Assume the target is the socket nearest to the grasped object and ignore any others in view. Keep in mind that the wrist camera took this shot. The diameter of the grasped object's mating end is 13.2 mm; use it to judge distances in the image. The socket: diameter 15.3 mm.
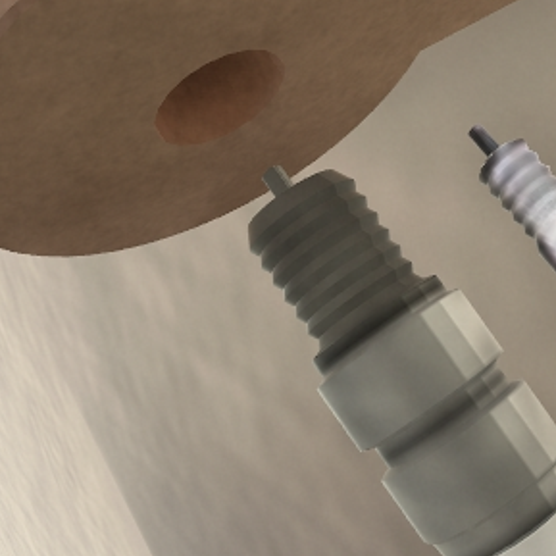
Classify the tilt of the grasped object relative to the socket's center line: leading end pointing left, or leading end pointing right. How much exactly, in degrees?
Left, 2.8 degrees

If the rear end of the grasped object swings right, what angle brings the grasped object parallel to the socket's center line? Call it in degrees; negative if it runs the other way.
-2.8

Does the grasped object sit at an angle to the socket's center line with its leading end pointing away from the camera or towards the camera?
Towards

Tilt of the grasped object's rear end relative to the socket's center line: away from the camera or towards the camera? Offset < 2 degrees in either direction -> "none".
Away
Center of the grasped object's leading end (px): [268, 168]
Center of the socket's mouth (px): [221, 99]
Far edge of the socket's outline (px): [239, 127]
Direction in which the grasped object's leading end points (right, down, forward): [-0.58, -0.82, 0.00]
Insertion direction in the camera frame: [-0.54, -0.83, 0.16]
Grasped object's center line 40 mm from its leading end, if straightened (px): [475, 492]
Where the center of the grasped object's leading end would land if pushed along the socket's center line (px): [224, 98]
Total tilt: 9.0 degrees
